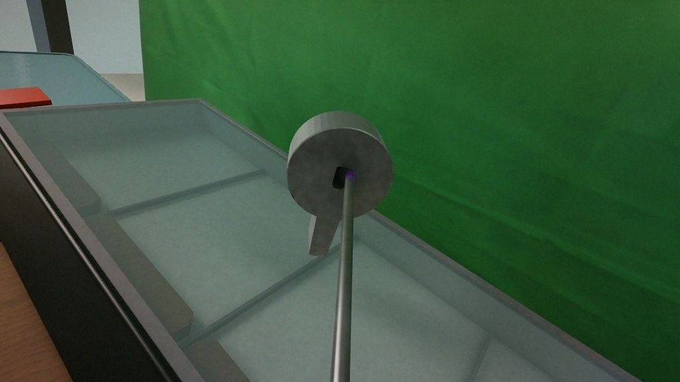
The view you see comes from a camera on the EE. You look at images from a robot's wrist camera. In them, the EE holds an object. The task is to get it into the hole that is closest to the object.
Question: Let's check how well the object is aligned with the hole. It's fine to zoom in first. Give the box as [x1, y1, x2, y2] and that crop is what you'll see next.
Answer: [310, 150, 410, 250]
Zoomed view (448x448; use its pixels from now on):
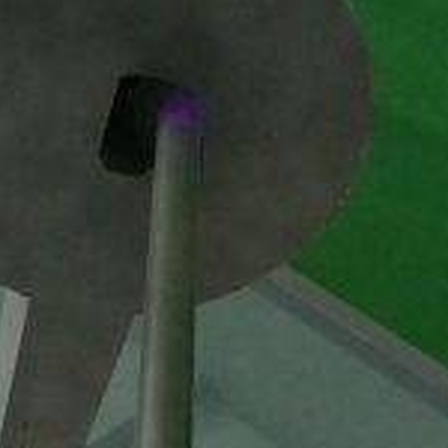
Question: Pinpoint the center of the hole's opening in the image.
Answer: [137, 126]
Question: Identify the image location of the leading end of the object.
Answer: [182, 126]
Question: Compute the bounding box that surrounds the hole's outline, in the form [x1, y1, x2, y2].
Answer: [98, 74, 177, 176]
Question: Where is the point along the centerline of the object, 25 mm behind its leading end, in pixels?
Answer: [177, 232]
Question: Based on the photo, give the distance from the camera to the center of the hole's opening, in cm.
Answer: 18.7 cm
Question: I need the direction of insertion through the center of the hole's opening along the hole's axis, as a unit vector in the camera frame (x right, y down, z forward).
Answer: [-0.08, -0.53, 0.84]
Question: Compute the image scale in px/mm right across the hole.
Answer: 7.7
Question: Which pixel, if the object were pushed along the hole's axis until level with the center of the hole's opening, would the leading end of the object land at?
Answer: [180, 117]
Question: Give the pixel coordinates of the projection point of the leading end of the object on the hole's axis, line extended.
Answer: [138, 135]
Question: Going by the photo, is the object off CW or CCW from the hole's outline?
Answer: It's off 20° CCW.
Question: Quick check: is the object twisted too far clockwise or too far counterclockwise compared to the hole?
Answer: counterclockwise
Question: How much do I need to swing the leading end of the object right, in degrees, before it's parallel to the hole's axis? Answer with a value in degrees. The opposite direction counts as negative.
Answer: -7
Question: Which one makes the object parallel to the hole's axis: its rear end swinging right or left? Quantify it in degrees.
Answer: 7° right
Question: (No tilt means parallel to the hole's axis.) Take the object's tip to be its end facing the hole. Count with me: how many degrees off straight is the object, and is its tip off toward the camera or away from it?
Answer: 2 degrees, away from the camera.
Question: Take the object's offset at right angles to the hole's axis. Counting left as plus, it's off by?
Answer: -5.7 mm
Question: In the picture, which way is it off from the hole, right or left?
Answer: right
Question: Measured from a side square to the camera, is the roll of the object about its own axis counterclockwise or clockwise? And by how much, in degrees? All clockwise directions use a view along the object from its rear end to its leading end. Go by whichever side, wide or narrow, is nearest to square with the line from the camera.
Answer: 7° counterclockwise
